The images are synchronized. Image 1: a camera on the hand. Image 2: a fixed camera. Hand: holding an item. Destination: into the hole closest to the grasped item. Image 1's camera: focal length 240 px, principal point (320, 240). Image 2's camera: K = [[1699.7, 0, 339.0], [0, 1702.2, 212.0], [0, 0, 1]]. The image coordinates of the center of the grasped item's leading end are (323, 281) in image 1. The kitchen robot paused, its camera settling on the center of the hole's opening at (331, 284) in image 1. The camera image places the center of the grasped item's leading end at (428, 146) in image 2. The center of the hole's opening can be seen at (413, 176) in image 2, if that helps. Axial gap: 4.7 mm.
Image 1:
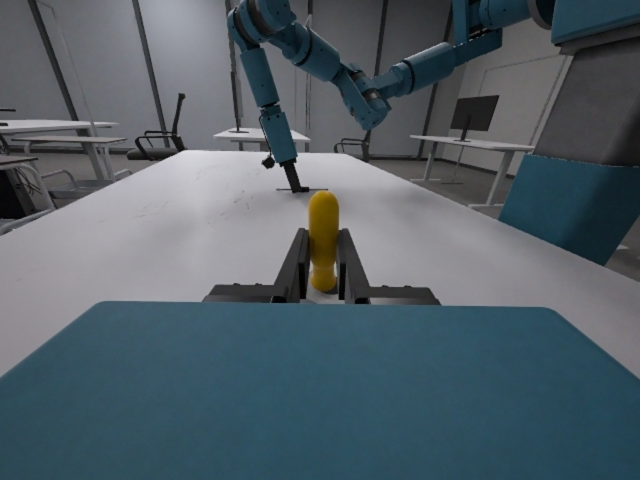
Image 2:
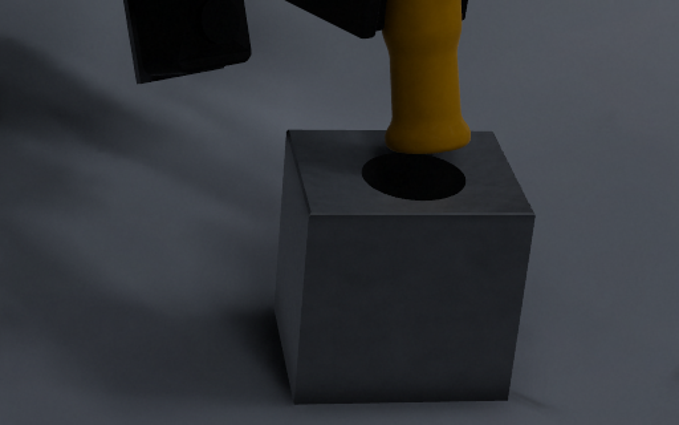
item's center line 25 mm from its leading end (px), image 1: (323, 258)
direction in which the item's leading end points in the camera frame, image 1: [0.01, 0.73, 0.68]
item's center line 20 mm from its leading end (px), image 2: (423, 57)
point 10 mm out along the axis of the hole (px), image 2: (418, 135)
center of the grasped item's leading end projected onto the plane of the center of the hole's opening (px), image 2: (426, 165)
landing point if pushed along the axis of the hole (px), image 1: (323, 286)

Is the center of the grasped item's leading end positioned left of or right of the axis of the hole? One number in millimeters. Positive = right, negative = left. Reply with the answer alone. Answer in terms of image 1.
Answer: -6.0

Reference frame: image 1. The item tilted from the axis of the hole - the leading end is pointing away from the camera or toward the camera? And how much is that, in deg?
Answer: 16.2 deg away

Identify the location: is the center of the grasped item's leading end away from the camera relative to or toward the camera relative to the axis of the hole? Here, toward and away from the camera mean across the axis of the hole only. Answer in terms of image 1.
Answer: toward

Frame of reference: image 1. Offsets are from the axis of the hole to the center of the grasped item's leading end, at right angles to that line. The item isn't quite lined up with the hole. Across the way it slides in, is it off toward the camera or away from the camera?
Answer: toward

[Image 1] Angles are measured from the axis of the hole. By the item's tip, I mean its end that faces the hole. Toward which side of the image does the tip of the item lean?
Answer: Right

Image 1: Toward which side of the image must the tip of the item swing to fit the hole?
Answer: Left
